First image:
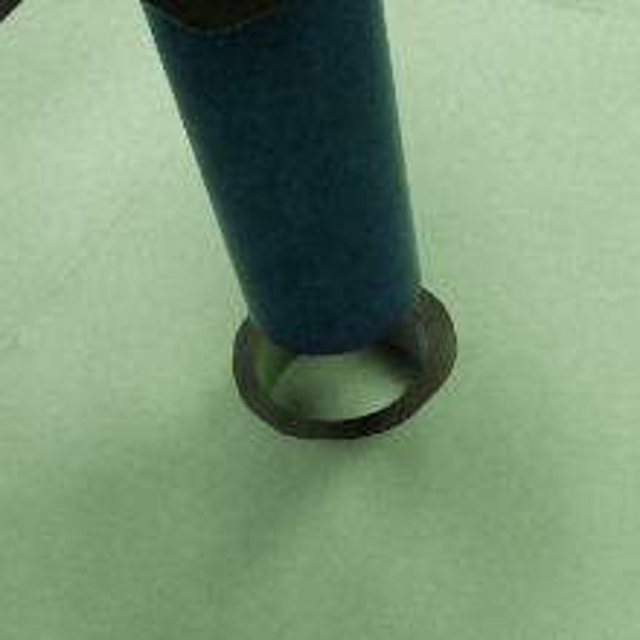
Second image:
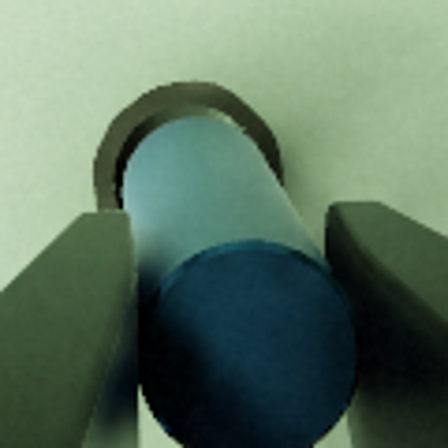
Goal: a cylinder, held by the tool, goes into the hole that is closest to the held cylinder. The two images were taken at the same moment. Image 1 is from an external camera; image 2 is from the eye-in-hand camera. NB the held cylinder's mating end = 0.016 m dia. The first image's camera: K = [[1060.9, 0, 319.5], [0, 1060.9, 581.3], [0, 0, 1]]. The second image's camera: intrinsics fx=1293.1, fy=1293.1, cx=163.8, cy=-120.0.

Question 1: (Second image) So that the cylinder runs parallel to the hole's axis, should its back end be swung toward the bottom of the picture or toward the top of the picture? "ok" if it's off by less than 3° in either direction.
ok
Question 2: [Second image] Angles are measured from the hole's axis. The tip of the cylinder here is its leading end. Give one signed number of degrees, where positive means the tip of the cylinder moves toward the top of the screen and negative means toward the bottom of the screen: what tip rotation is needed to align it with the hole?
-2
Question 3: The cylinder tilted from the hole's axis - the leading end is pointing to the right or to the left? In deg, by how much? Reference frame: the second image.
0°
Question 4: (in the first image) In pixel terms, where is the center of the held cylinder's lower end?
(334, 291)
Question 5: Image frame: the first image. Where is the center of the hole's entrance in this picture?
(340, 349)
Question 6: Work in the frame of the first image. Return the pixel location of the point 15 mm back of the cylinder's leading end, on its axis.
(302, 155)
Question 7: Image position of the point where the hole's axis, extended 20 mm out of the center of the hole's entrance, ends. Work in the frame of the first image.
(308, 187)
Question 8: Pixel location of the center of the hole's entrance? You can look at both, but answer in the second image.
(188, 180)
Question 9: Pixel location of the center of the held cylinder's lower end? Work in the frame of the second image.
(196, 190)
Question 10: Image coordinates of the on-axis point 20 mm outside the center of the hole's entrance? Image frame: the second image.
(203, 218)
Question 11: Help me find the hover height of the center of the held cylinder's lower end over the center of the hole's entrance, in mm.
8.3
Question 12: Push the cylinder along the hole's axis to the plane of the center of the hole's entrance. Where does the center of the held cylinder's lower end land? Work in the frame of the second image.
(190, 175)
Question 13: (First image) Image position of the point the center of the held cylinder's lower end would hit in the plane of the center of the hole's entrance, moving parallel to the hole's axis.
(345, 351)
